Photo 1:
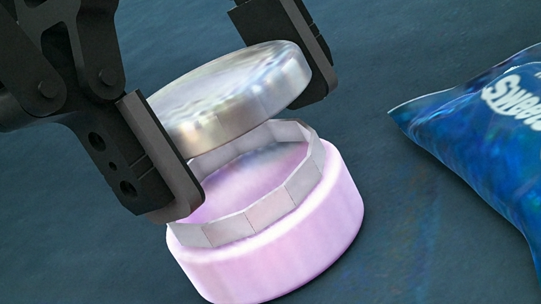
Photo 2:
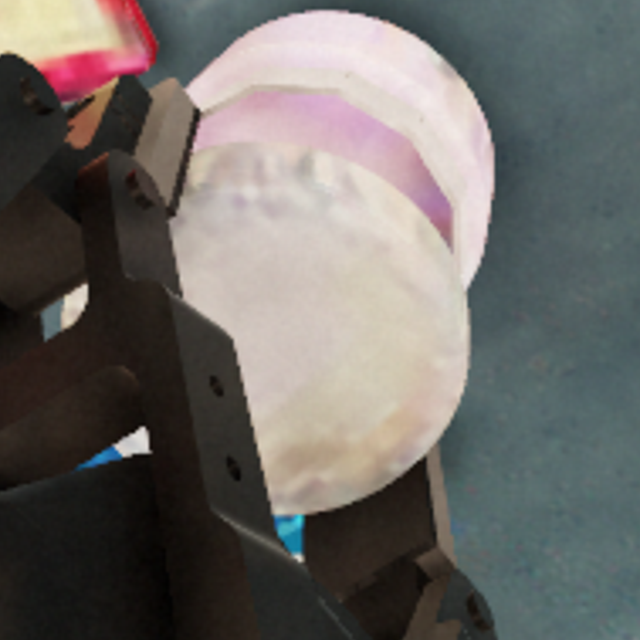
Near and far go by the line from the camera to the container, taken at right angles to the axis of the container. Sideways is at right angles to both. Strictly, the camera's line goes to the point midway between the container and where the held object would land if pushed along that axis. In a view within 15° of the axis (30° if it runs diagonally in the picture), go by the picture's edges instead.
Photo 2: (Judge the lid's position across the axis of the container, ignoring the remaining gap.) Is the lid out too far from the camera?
Yes
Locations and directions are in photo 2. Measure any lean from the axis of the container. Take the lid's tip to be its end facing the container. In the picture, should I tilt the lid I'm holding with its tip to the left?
No
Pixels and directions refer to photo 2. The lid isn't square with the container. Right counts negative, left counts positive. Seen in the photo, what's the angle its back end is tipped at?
-8.6°
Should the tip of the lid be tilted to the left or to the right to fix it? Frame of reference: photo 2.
The tip should be tilted to the right.
